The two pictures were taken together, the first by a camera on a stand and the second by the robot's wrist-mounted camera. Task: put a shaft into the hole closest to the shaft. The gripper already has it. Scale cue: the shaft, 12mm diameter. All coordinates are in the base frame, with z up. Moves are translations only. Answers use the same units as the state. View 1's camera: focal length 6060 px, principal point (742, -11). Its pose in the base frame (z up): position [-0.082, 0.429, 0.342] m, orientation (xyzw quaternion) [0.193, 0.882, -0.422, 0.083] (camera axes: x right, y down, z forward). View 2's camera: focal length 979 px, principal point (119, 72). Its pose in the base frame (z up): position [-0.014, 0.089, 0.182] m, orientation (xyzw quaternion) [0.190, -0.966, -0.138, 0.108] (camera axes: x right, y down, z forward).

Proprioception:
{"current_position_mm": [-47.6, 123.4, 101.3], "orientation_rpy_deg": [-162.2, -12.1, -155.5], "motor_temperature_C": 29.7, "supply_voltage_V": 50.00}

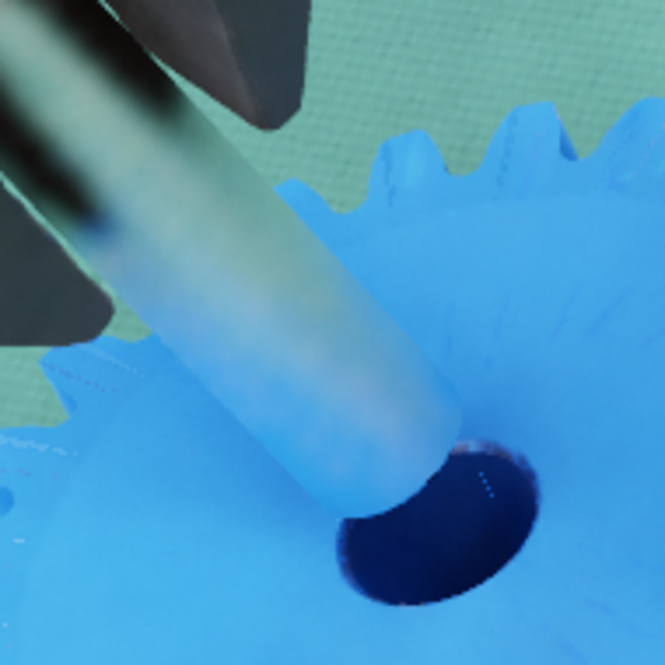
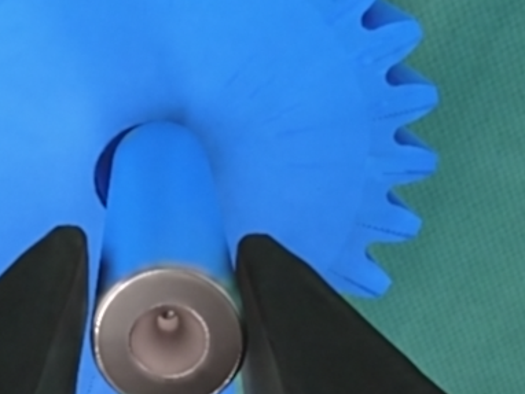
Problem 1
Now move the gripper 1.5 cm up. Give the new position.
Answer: [-47.6, 123.4, 116.3]
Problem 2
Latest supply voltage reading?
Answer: 50.00 V
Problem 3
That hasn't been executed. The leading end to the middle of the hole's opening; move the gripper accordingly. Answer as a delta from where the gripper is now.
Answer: [-0.8, 3.1, -4.9]
